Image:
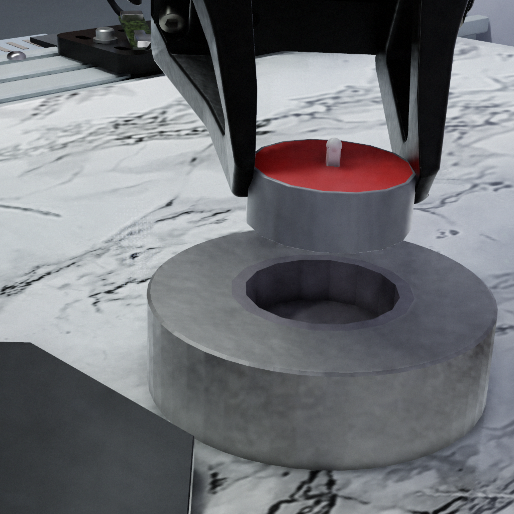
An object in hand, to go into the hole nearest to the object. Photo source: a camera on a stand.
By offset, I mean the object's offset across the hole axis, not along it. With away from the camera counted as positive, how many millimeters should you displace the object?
18.3 mm
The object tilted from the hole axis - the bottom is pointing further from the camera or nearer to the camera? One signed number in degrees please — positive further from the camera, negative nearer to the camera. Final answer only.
0
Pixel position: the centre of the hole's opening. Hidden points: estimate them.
x=322, y=289
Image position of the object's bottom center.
x=327, y=221
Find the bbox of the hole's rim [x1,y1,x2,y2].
[245, 259, 398, 324]
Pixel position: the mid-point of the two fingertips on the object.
x=334, y=185
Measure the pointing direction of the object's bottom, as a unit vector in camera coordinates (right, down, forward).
[-0.07, 0.91, 0.41]
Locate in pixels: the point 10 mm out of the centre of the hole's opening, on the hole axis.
x=324, y=254
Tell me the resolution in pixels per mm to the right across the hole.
3.9
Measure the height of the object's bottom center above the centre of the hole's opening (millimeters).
25.9
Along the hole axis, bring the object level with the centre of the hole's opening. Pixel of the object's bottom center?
x=321, y=321
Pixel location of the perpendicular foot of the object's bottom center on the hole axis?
x=327, y=195
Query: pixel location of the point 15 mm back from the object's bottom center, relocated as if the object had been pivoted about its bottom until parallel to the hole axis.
x=331, y=159
